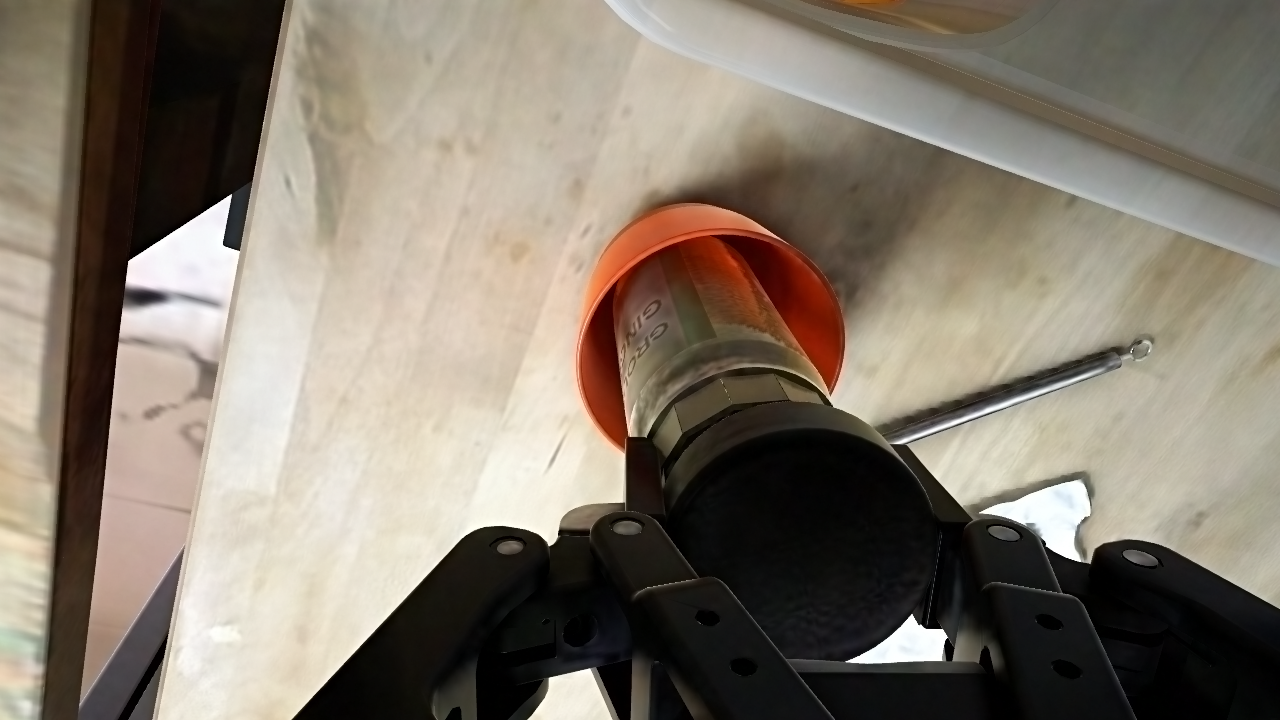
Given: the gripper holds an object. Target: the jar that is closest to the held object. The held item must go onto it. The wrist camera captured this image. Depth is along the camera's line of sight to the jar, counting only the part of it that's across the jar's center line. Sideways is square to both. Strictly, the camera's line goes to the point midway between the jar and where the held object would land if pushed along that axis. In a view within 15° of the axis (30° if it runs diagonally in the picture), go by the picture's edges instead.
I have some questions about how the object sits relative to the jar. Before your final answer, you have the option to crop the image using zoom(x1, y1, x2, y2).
zoom(580, 250, 1050, 720)
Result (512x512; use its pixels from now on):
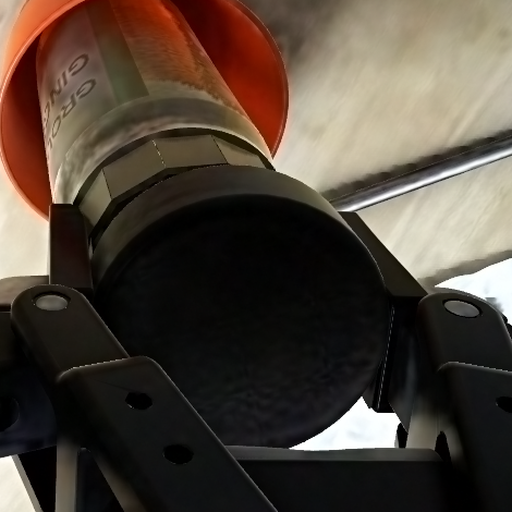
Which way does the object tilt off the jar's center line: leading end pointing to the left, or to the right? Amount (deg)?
1° right
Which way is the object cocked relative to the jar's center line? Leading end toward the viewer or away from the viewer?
Away
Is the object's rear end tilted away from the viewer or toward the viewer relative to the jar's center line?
Toward
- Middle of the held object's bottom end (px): [221, 291]
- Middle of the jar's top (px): [192, 260]
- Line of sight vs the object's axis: 31°
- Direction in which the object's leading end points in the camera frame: [-0.02, -0.29, 0.96]
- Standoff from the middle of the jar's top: 11 mm
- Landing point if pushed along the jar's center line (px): [205, 256]
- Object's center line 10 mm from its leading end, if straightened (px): [238, 329]
